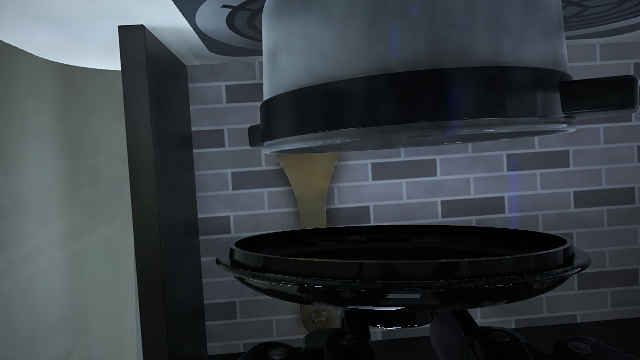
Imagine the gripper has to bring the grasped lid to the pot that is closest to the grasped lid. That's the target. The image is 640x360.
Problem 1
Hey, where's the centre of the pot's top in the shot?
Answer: (409,144)

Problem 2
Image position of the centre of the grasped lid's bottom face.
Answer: (391,237)

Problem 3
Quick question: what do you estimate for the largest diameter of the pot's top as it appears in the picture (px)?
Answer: 314 px

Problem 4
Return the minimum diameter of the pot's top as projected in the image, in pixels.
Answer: 11 px

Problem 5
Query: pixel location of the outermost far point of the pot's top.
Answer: (407,147)

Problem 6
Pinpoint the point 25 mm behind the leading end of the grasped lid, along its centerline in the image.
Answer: (393,307)

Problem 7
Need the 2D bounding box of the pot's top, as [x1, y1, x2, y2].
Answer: [264, 129, 577, 154]

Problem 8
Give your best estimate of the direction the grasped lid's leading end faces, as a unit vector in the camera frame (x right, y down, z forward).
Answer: [-0.03, -1.00, 0.02]

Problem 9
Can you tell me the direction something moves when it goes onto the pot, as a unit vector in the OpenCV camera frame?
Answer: [-0.07, -1.00, -0.03]

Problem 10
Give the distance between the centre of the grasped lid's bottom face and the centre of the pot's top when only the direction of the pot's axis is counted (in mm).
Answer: 34 mm

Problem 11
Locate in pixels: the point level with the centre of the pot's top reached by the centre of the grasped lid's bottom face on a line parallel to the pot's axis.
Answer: (386,143)

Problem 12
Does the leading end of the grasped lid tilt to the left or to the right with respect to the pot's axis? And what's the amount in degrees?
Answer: right, 2°

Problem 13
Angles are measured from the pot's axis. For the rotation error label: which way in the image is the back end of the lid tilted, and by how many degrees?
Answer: Left, 2°

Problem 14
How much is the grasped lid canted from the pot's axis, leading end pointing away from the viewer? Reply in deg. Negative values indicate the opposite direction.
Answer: 4

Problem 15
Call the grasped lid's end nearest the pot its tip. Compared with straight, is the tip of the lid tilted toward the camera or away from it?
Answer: The tip is tilted 4° away from the camera.
